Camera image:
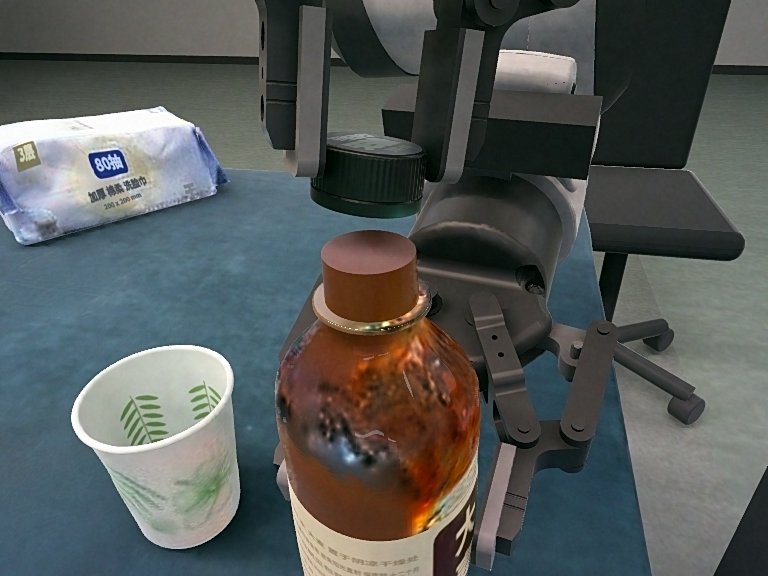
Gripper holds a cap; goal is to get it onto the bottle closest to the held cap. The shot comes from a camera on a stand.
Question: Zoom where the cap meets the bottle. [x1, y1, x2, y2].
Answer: [270, 110, 460, 300]
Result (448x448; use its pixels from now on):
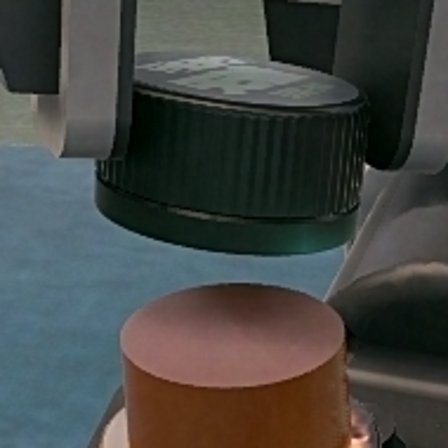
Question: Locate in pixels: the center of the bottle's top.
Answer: (233, 330)
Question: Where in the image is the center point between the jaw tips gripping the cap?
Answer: (241, 91)
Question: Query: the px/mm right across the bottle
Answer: 9.0
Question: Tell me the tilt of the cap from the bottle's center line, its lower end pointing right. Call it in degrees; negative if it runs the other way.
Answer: -8
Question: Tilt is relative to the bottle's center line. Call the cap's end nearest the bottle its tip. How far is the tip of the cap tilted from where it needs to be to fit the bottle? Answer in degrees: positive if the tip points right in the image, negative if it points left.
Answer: -8°
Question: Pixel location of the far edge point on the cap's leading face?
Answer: (223, 180)
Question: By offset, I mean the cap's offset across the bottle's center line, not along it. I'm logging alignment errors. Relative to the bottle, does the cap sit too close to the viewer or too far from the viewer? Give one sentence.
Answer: It sits too far from the viewer.
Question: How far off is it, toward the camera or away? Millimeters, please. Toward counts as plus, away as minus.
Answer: -13.5 mm
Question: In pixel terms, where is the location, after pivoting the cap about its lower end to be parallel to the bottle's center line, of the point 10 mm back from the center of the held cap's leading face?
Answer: (223, 131)
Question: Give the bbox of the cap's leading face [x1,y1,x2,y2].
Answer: [94, 178, 356, 257]
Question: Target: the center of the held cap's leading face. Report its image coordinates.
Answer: (226, 214)
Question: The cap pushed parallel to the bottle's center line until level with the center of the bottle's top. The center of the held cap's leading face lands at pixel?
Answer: (228, 279)
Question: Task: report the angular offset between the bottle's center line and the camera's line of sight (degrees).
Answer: 63 deg
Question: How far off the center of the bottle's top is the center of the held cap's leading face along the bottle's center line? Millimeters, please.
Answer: 8.3 mm
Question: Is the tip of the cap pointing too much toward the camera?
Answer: Yes
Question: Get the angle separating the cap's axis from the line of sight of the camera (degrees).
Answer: 74 deg
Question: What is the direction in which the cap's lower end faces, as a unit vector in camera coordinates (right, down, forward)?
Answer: [-0.12, 0.90, 0.41]
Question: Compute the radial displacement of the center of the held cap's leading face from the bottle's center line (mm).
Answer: 13.5 mm
